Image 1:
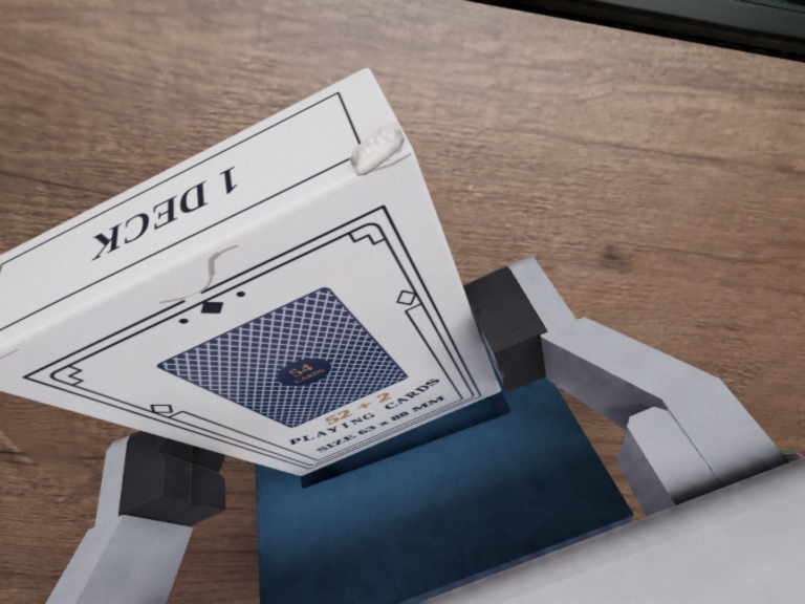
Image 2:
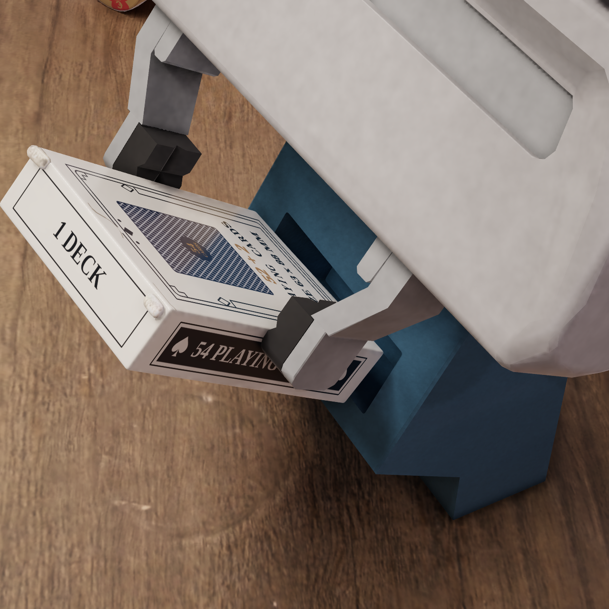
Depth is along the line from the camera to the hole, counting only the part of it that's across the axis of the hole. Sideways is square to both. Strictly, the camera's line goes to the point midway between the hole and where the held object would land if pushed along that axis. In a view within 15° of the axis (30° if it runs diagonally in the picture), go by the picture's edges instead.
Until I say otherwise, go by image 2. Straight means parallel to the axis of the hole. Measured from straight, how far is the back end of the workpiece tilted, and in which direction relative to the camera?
11°, toward the camera
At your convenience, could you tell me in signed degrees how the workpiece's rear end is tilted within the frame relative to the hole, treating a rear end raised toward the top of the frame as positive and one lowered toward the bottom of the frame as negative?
+3°
